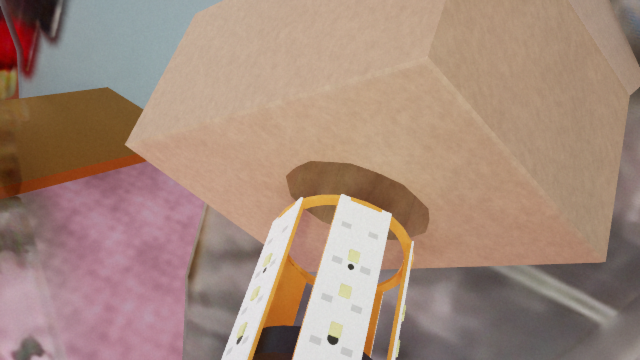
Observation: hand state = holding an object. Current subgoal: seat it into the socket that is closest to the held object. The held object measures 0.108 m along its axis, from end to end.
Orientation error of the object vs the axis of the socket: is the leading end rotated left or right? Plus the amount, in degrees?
left, 3°
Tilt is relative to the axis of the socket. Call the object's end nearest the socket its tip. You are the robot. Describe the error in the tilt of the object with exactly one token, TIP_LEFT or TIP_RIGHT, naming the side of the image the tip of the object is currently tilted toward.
TIP_LEFT
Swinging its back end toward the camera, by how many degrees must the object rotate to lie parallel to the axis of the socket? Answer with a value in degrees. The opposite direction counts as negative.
-18
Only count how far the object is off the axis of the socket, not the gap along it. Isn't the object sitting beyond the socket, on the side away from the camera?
Yes
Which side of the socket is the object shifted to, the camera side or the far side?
The far side, 2 mm.
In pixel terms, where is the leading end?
(342, 246)
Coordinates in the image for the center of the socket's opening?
(356, 203)
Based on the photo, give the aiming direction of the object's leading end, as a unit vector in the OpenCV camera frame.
[0.22, -0.67, 0.71]
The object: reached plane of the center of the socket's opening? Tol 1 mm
no
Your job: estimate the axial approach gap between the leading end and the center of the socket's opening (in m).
0.013 m
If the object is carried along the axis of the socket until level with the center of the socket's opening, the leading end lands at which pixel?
(356, 206)
